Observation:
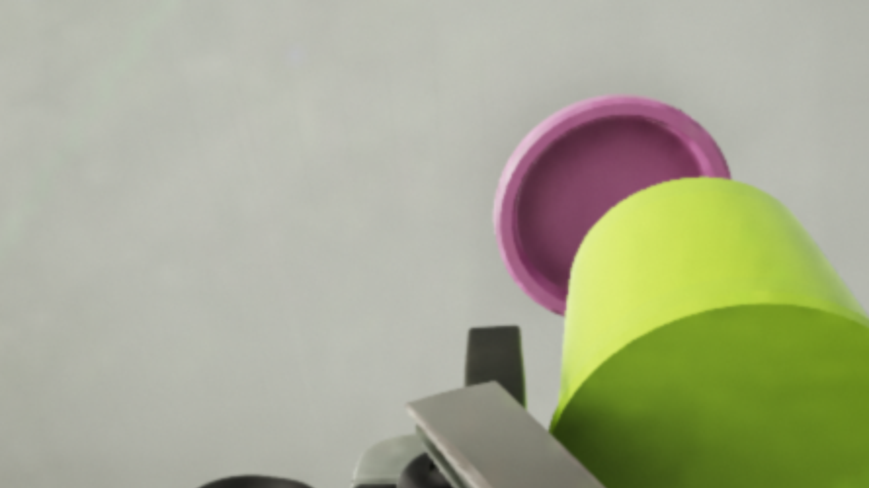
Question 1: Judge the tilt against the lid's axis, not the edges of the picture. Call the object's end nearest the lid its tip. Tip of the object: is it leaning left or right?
Right.
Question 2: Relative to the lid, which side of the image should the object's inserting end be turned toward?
Left
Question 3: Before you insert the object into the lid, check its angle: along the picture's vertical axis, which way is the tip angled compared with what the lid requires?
Up
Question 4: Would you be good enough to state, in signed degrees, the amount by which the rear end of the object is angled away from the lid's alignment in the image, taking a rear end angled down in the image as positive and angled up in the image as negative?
+10°
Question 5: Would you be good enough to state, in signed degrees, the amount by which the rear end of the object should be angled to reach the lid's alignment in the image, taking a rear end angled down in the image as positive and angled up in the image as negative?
-10°
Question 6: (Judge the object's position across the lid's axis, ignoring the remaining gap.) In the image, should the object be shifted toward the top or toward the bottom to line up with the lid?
Toward the bottom
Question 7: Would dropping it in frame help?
Yes
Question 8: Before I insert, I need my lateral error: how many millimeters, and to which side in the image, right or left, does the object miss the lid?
1 mm, left
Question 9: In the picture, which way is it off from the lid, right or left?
left
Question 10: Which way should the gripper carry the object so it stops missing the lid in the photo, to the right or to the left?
It should carry it to the right.
